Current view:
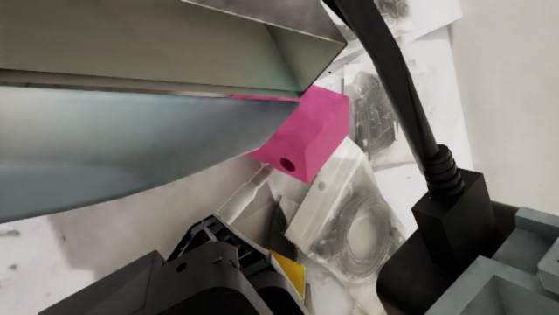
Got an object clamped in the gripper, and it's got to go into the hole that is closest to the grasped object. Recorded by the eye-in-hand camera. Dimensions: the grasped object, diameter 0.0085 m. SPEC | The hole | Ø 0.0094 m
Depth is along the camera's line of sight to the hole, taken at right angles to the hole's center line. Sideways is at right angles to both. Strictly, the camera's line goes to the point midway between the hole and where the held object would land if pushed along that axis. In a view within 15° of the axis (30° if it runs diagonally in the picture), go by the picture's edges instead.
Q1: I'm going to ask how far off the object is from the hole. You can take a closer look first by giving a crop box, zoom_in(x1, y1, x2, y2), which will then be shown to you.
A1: zoom_in(220, 130, 320, 230)
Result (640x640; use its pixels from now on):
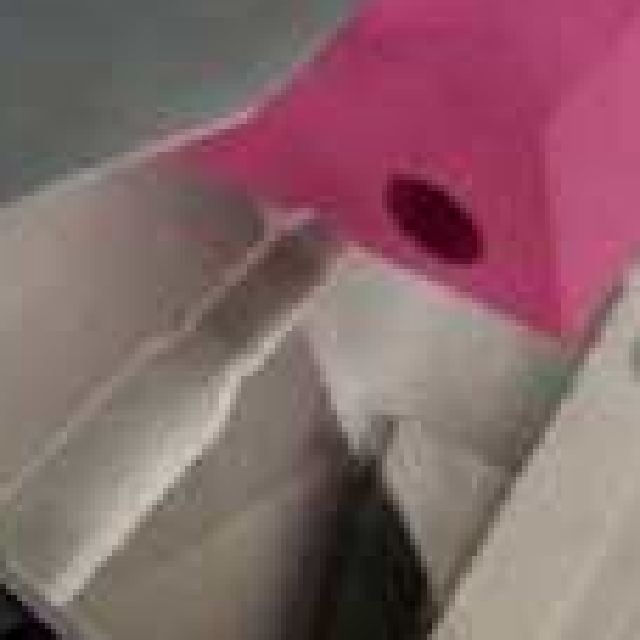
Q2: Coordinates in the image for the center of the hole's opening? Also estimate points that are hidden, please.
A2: [433, 221]
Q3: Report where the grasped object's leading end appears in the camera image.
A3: [323, 234]
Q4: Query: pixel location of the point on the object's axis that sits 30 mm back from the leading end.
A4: [82, 497]
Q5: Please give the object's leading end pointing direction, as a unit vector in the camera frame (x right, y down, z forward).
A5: [0.58, -0.64, 0.50]
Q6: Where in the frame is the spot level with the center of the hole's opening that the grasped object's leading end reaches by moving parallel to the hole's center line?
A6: [342, 212]
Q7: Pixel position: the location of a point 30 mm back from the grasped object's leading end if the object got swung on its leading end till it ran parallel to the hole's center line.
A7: [85, 504]
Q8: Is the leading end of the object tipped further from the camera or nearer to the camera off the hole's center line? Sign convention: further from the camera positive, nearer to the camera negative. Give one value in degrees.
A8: 1
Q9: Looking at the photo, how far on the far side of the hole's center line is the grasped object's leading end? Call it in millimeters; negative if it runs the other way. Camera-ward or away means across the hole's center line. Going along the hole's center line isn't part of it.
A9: 8.8
